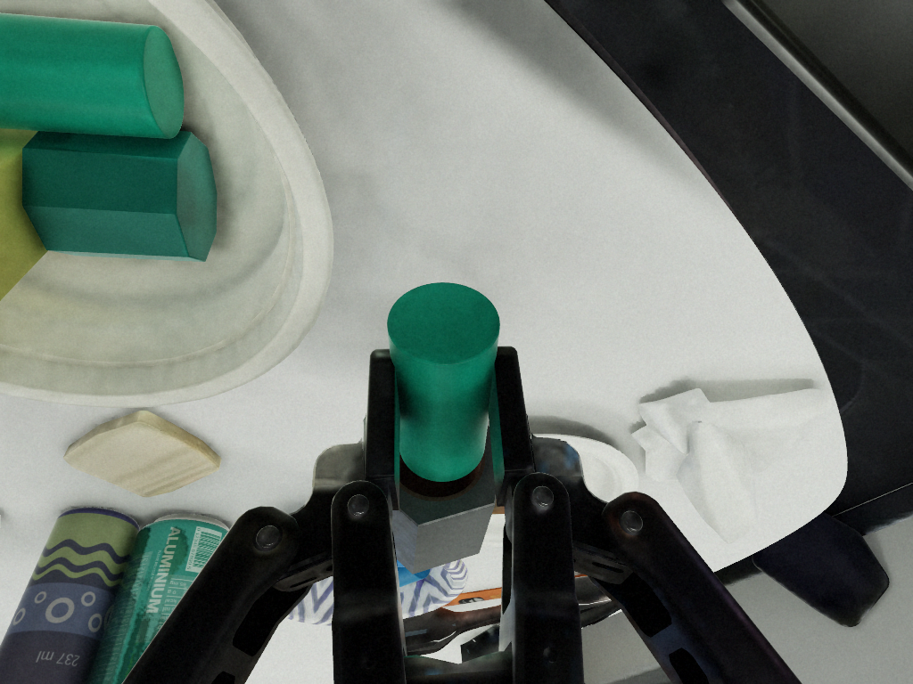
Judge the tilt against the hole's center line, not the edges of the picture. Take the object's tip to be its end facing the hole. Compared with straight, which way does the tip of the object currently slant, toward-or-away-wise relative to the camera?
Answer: Away from the camera
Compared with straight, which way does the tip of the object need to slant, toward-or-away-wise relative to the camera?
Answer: Toward the camera
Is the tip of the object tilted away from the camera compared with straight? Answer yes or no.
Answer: yes
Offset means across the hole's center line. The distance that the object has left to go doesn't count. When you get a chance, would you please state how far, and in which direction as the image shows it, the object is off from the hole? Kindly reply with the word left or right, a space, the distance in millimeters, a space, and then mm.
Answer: right 2 mm
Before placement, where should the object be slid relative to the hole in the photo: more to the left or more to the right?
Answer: It should be slid more to the left.
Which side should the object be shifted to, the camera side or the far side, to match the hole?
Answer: The camera side, 2 mm.
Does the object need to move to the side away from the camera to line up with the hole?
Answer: No
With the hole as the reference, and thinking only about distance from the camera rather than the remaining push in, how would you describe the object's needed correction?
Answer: Closer to the camera
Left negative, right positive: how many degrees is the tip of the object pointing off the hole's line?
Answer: 4.0°
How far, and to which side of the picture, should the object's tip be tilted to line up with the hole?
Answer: 4.0° to the left
